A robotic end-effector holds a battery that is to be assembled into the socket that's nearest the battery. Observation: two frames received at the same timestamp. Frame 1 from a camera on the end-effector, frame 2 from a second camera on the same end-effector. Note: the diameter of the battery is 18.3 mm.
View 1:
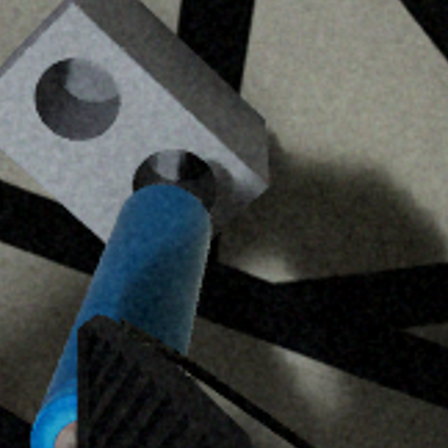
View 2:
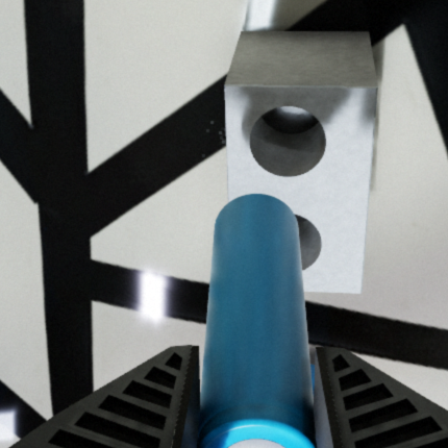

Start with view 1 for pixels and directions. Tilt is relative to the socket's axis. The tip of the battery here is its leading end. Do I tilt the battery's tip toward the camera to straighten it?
No.
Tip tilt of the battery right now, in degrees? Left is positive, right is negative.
-4°
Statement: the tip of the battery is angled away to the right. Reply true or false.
true
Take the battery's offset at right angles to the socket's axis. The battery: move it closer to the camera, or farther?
Farther
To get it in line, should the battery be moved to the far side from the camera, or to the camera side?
To the far side from the camera, 7.2 mm.
